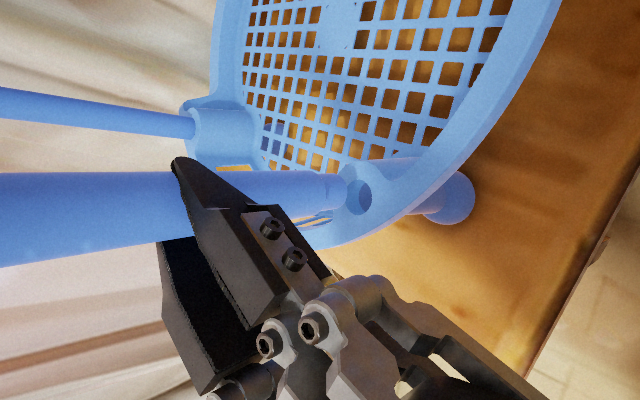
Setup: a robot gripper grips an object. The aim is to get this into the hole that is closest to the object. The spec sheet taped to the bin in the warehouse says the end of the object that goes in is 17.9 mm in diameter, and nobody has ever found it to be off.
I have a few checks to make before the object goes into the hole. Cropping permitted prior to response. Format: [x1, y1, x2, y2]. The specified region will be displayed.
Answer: [200, 60, 450, 310]
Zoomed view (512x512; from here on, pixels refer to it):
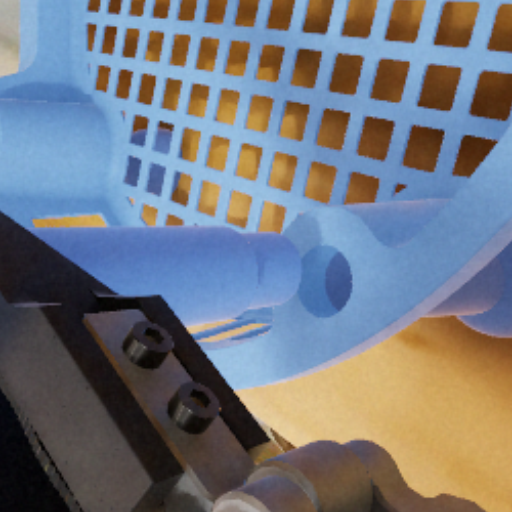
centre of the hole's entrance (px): [322, 281]
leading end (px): [273, 268]
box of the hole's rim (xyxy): [296, 245, 351, 317]
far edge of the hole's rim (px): [295, 280]
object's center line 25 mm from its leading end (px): [206, 274]
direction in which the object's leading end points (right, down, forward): [0.62, -0.07, 0.78]
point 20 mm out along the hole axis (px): [269, 281]
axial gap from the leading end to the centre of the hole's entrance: 16 mm
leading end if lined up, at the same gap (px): [279, 281]
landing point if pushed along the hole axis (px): [317, 269]
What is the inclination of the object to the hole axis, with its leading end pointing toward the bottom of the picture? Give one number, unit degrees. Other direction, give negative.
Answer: -4
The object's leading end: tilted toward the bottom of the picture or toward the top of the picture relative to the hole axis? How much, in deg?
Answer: 4° up
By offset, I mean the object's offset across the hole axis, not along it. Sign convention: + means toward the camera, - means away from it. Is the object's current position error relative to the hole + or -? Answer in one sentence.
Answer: The error is -.
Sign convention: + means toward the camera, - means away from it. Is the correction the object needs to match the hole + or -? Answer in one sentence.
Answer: The correction is +.
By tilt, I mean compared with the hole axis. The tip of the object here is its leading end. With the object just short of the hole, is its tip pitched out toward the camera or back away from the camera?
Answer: Back away from the camera
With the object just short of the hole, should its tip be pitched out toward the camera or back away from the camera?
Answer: Out toward the camera
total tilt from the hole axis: 8°
